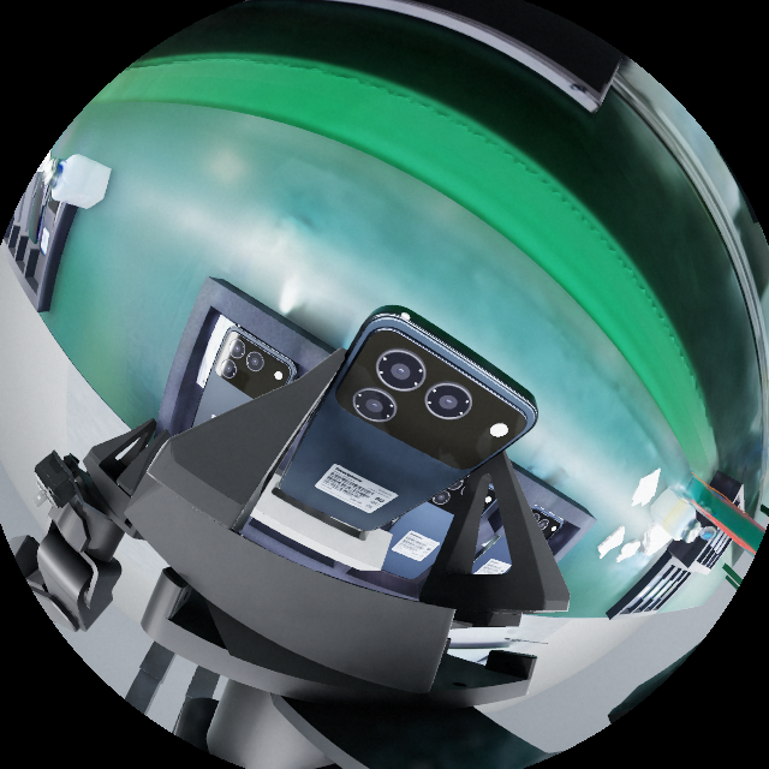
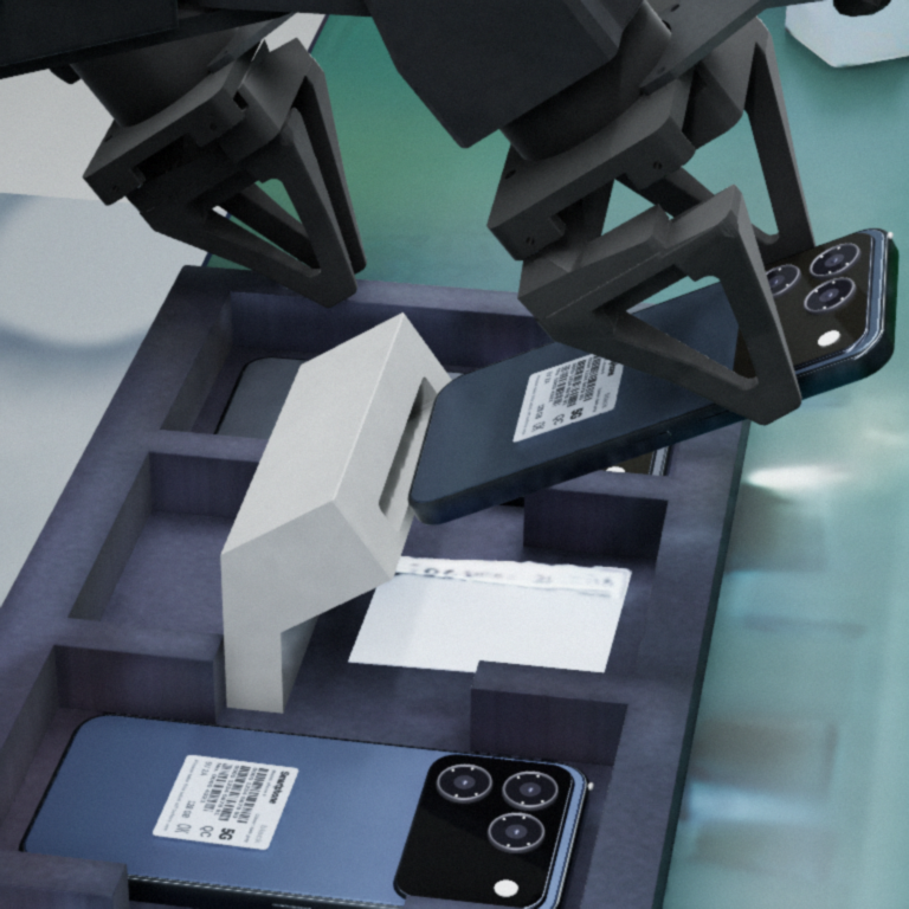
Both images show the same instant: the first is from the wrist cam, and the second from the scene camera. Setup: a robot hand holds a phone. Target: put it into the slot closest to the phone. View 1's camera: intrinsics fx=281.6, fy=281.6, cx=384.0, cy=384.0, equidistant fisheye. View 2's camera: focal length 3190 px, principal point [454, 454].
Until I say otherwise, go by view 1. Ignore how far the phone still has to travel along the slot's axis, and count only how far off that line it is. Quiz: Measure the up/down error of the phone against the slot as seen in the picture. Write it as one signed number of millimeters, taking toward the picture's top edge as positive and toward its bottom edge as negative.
+3 mm

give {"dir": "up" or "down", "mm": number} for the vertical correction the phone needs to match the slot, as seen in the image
{"dir": "down", "mm": 3}

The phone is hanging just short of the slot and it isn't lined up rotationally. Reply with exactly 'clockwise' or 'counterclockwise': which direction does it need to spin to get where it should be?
clockwise

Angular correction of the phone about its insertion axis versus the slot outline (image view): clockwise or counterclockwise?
clockwise

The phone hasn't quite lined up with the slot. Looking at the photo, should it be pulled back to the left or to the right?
It should be pulled back to the left.

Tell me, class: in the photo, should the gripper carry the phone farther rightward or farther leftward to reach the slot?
It should carry it farther leftward.

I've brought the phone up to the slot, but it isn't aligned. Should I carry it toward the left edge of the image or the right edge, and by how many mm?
The left edge, 2 mm

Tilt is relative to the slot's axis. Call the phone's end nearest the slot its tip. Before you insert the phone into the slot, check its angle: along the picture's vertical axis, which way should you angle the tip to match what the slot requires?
Up
